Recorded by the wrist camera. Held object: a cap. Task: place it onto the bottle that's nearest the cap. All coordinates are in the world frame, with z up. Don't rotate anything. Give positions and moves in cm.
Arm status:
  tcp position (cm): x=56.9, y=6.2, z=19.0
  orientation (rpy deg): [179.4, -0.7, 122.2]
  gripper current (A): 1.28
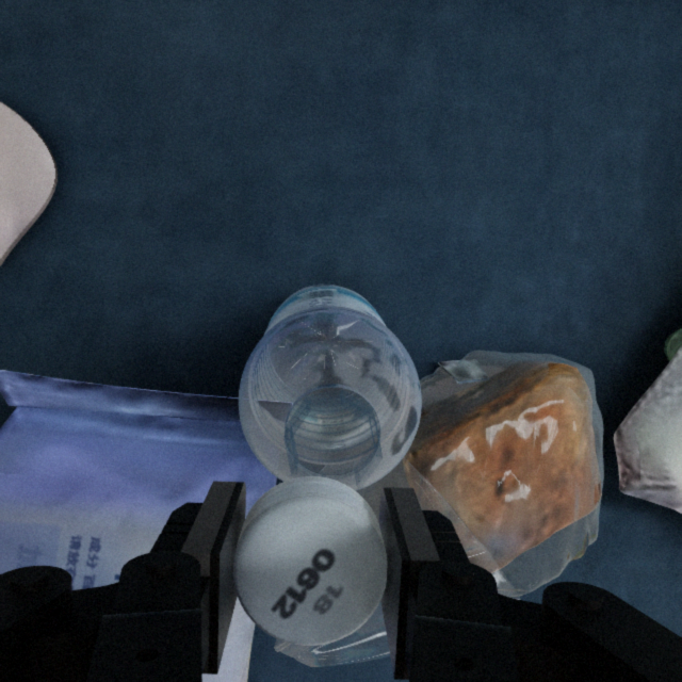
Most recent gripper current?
1.28 A
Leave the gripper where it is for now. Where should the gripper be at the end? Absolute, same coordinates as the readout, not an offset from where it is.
x=56.9, y=6.2, z=19.0
